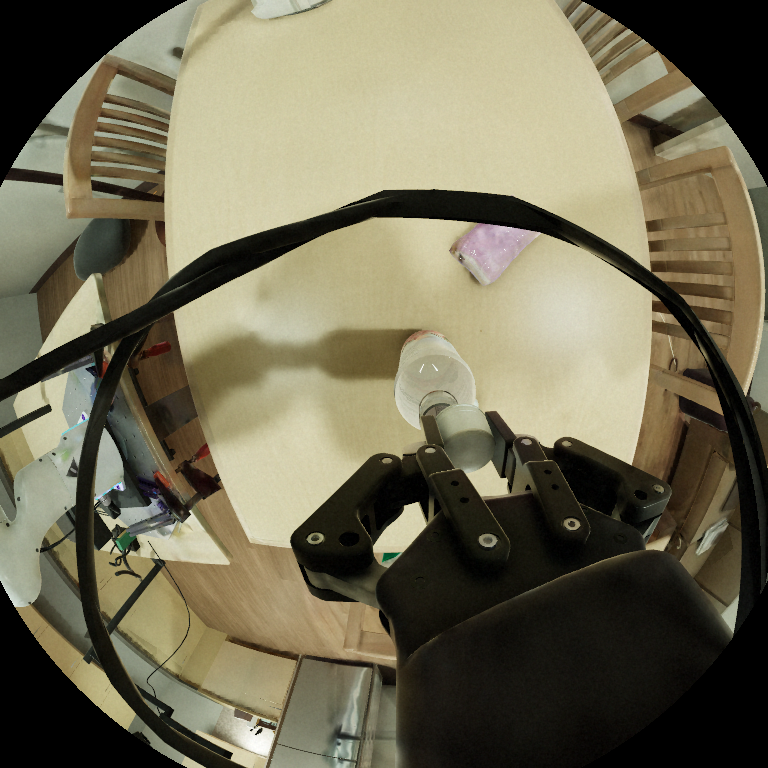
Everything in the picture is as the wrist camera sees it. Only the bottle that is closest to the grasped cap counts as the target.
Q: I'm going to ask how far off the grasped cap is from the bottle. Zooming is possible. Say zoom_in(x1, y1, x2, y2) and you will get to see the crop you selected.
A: zoom_in(400, 370, 510, 480)
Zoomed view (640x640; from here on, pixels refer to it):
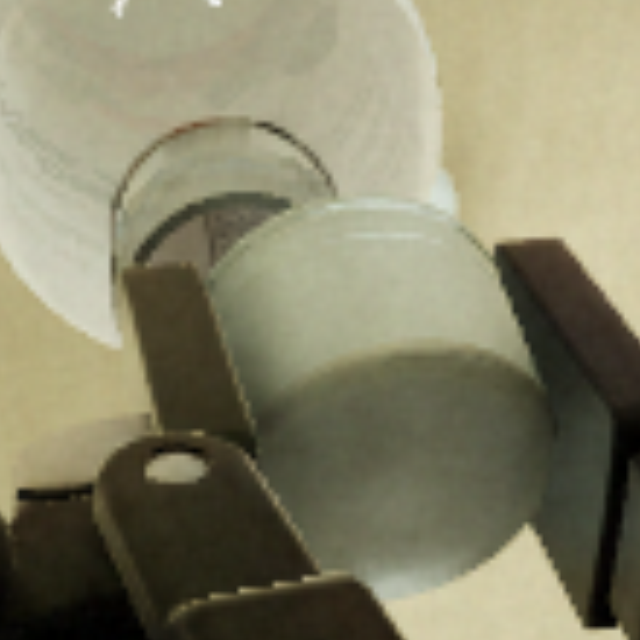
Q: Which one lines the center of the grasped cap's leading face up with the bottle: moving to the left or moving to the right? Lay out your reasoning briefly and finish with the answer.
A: Leading end at (344, 328), bottle at (240, 304)
Gap along the axis ≈ 9.8 mm
Pushed straight on, it lands at (331, 288)
Its miss has a component of 92.3 px to the right
Scale that way ≈ 9.63 px/mm
Offset = 92.3 / 9.63 = 9.6 mm
Answer: left
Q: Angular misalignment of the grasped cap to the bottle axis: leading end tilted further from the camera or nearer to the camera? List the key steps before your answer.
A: If it were straight, the grasped cap would be seen about 27° from end-on
It's seen about 39° from end-on
Its rear end leans 39 - 27 = 12° further from the camera, so its leading end points nearer to the camera
Answer: nearer
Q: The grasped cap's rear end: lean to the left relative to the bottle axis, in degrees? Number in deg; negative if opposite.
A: -1
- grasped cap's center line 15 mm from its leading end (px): (376, 427)
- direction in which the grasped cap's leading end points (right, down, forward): [0.01, -0.48, 0.88]
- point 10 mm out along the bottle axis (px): (248, 346)
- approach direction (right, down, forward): [0.10, -0.29, 0.95]
